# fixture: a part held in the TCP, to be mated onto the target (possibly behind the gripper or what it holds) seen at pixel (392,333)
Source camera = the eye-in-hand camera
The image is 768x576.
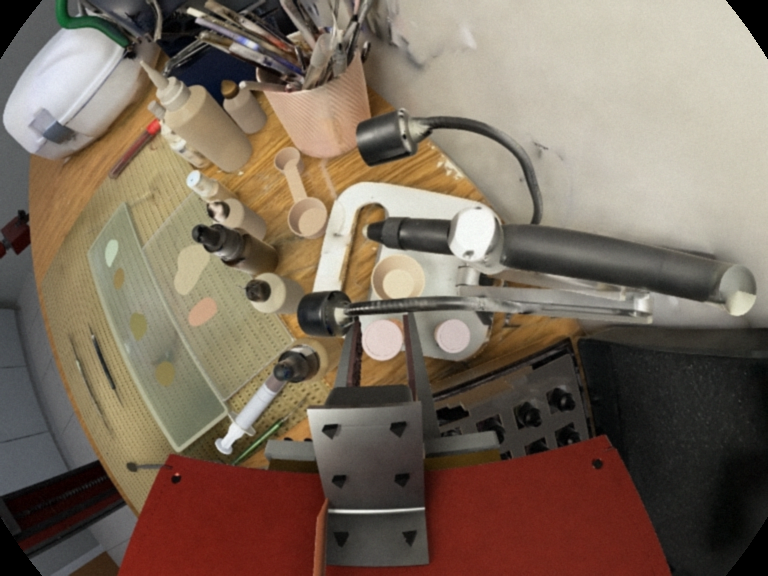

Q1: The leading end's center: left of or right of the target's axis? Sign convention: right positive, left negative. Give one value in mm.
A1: -4

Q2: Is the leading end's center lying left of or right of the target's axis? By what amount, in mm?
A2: left, 4 mm

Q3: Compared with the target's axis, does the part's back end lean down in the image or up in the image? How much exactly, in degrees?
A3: Hard to tell from this view: probably between 32° up and 3° up. A closer look or another angle would help.

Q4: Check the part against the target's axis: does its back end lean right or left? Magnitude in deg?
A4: Hard to tell from this view: somewhere between 21° left and 7° right. I'd look again from closer, or from another side.

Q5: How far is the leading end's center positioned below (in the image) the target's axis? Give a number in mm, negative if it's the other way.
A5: 2

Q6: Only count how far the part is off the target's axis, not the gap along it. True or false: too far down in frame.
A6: True

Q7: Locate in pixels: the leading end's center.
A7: (382, 340)

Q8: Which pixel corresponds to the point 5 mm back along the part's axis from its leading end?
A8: (382, 339)

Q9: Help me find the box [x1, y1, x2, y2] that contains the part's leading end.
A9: [362, 320, 403, 360]

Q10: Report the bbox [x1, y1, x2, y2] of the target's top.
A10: [376, 317, 407, 348]

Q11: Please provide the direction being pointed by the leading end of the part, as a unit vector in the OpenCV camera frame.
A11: [0.06, 0.24, 0.97]

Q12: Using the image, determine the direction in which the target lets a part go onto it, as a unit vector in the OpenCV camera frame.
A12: [0.06, 0.10, 0.99]

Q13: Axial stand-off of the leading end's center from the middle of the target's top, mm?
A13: Unclear when looking along the axis: about 22 to 44 mm. A look from the side would help.

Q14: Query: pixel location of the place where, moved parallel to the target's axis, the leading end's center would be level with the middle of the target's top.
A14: (385, 337)

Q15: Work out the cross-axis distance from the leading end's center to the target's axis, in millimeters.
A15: 5 mm
